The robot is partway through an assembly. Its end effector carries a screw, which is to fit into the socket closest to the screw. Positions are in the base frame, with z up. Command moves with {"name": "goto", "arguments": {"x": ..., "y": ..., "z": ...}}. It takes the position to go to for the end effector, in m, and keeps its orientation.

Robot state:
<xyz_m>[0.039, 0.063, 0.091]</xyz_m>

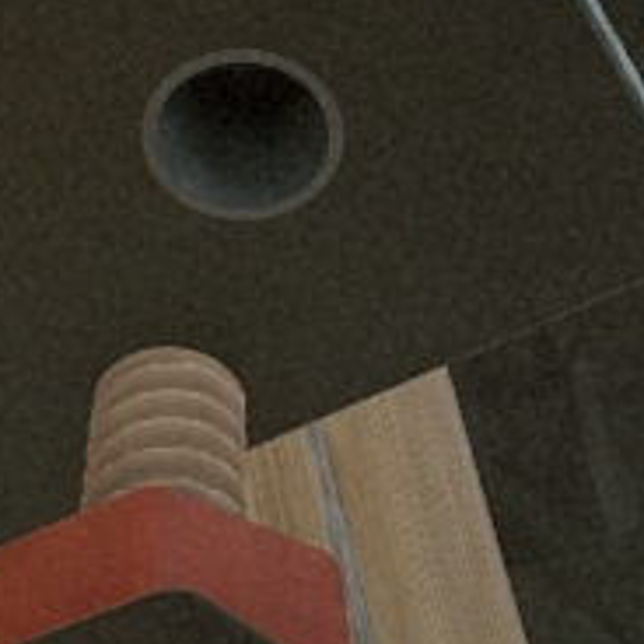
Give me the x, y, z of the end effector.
[0.039, 0.063, 0.091]
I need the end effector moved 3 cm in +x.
{"name": "goto", "arguments": {"x": 0.069, "y": 0.063, "z": 0.091}}
